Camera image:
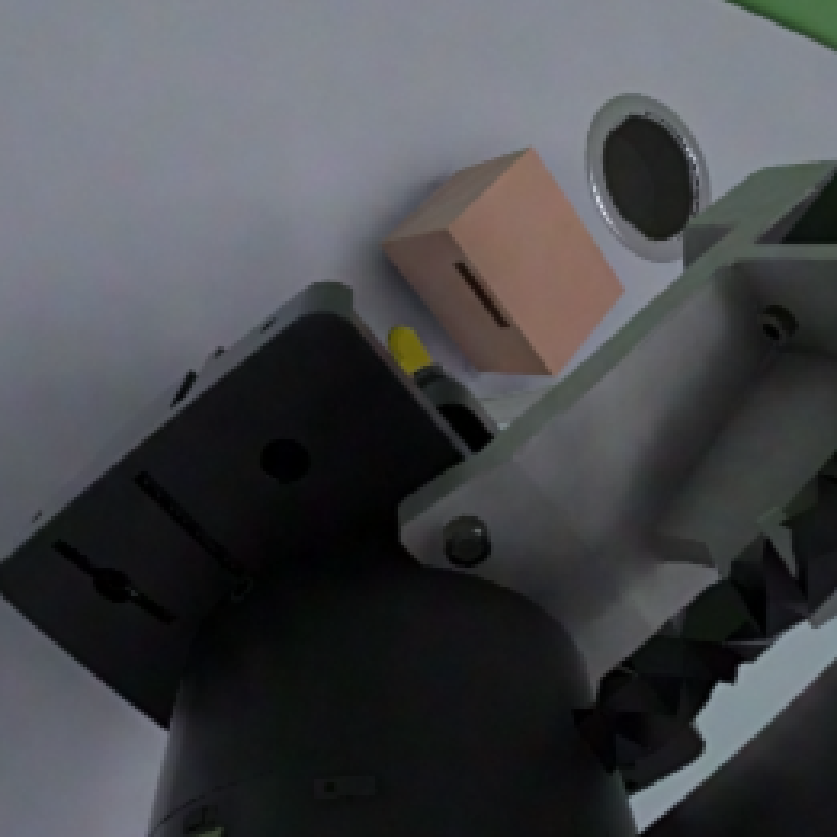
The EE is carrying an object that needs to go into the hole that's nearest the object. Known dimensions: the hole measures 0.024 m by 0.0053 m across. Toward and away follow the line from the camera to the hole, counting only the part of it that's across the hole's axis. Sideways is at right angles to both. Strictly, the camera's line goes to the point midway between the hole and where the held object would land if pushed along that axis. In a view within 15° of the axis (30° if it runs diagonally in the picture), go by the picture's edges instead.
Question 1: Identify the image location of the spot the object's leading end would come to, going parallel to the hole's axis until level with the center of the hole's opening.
(479, 294)
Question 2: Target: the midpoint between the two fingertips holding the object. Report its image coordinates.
(377, 404)
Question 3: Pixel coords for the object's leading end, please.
(425, 352)
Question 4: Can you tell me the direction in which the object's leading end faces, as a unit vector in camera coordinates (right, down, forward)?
[0.63, -0.70, 0.35]
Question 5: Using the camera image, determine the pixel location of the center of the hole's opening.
(482, 295)
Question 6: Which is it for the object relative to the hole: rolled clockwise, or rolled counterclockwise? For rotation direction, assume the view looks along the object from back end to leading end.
Clockwise
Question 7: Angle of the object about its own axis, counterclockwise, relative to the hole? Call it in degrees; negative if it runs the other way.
-18
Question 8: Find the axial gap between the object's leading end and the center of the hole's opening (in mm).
23.7
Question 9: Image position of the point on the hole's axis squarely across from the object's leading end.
(427, 354)
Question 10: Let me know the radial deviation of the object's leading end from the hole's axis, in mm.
0.9
